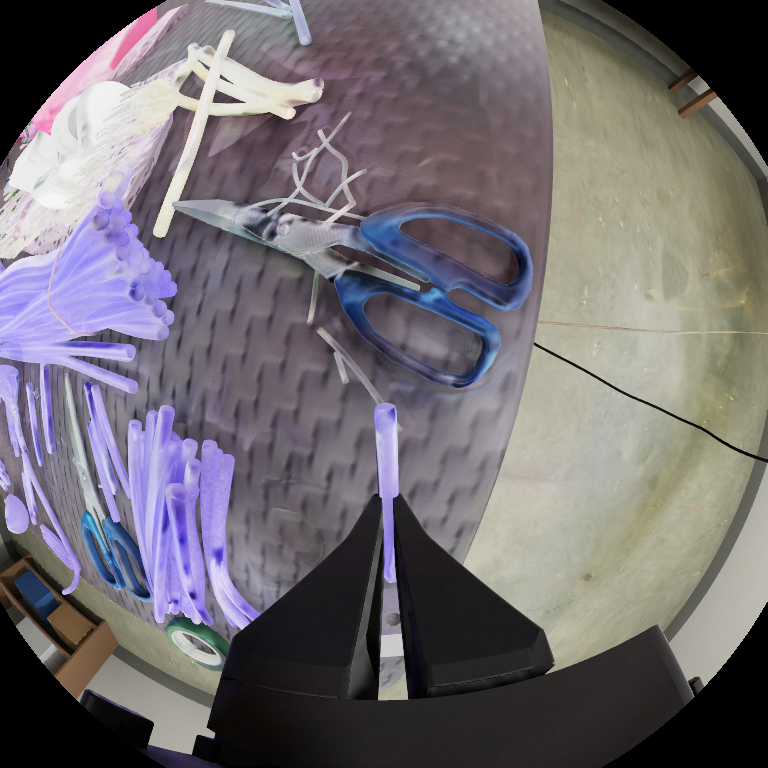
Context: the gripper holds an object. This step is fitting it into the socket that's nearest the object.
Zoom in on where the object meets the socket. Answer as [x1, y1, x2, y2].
[320, 510, 450, 640]
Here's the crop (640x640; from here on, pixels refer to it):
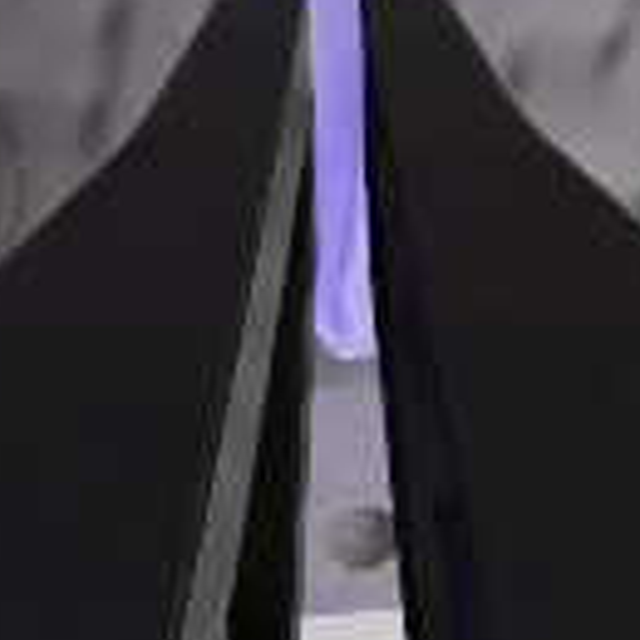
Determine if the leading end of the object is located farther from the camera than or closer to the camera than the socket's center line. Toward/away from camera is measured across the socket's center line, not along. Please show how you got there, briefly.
Leading end at (354, 339), socket at (362, 537)
Gap along the axis ≈ 30.2 mm
Pushed straight in, it lands at (357, 485)
Its miss has a component of 52.1 px farther from the camera
Scale that way ≈ 8.06 px/mm
Offset = 52.1 / 8.06 = 6.5 mm
Answer: Farther
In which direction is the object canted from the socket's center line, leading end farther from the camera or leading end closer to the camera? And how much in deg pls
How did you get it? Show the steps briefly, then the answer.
Leading end at (354, 339)
30 mm back along its center line: (345, 111)
If it were straight, that would be at (350, 131)
The difference has a component of 21.3 px farther from the camera
At about 9.5 px/mm, that's 21.3 / 9.5 = 2.2 mm
Its back end leans asin(2.2 / 30) = 4° that way, so its leading end points closer to the camera
Answer: Closer, 4°
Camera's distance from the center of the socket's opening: 16.5 cm
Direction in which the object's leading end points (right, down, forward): [0.04, 0.96, 0.28]
